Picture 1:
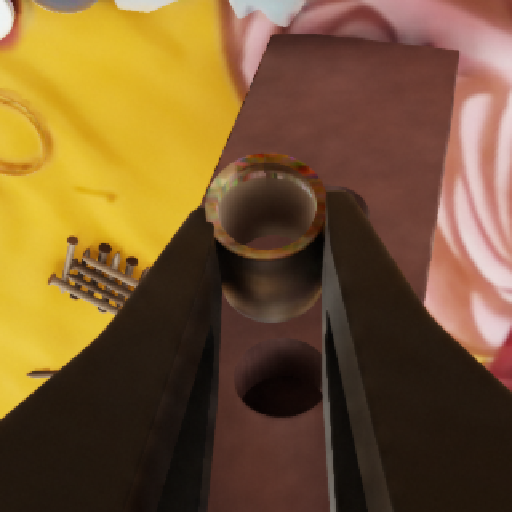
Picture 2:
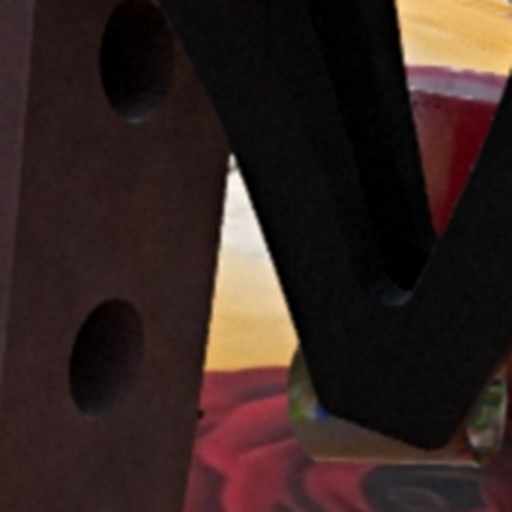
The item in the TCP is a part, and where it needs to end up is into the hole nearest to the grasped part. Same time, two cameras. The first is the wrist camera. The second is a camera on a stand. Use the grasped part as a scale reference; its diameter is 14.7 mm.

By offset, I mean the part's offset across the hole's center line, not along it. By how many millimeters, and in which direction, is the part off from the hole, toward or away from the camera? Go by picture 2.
0.7 mm toward the camera

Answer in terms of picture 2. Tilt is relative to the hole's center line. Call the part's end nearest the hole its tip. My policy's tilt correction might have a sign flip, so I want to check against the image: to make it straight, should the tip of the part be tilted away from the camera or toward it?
The tip should be tilted toward the camera.

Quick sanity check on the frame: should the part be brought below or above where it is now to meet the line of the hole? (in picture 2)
Below

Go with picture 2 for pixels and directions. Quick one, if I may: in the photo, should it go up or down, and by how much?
Down, 2.6 mm

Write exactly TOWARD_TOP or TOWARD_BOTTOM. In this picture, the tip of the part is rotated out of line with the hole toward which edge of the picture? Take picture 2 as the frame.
TOWARD_BOTTOM

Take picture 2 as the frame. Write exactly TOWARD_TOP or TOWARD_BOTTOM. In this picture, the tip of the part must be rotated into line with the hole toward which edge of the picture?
TOWARD_TOP
